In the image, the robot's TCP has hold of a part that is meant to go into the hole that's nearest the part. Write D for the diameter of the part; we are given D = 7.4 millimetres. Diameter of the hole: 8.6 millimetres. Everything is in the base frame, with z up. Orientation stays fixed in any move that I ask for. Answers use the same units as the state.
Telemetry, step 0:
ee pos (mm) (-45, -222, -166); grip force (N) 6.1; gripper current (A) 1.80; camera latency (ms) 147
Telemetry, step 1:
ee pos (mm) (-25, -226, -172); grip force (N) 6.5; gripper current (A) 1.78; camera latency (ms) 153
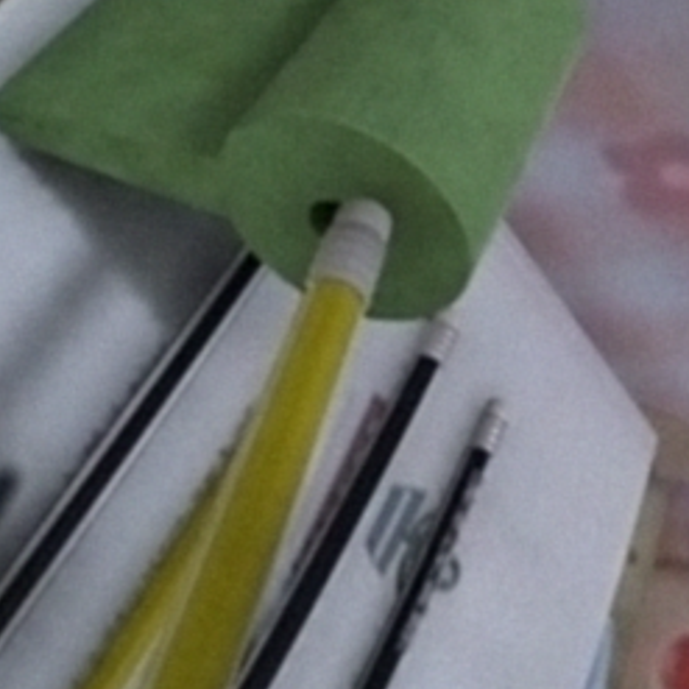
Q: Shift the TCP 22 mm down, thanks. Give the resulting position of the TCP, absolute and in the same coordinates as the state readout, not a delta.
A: (-25, -226, -194)
